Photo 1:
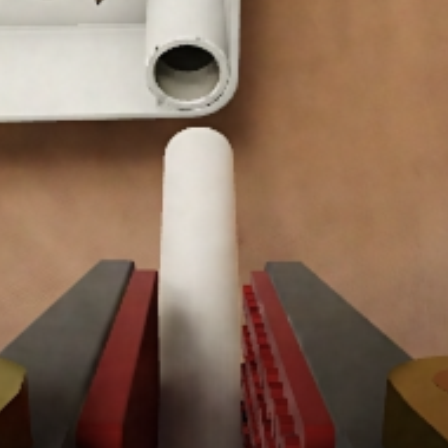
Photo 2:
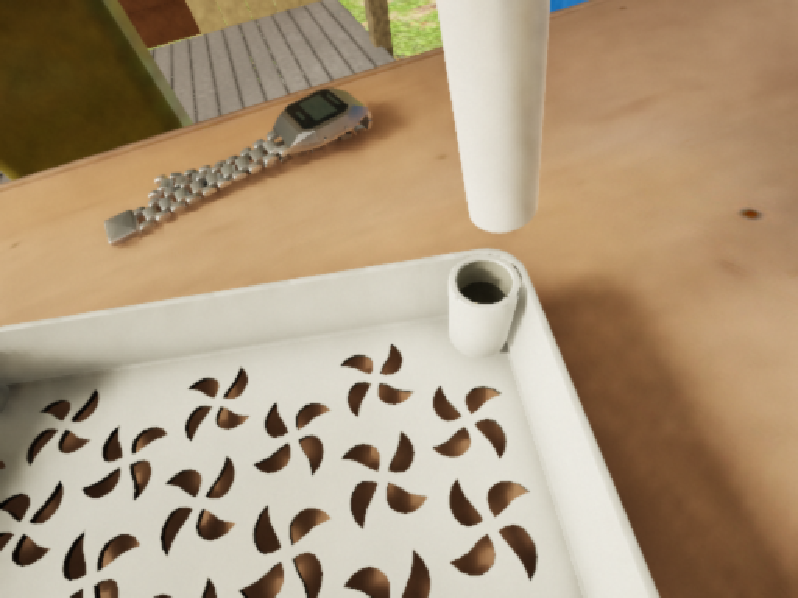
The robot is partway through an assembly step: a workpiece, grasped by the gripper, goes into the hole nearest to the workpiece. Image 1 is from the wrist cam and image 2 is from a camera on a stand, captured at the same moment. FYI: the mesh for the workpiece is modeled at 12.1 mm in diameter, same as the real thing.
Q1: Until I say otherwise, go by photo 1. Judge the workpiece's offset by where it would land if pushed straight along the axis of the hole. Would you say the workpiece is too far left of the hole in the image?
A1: No
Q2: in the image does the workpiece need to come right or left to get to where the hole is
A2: left
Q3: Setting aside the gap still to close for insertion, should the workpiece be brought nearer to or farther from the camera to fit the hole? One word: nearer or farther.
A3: nearer
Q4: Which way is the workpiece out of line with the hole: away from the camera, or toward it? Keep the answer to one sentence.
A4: It is out of line away from the camera.
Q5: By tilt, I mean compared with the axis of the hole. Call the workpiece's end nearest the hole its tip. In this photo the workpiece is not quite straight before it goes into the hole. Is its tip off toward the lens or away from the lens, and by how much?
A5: Away from the lens, 9°
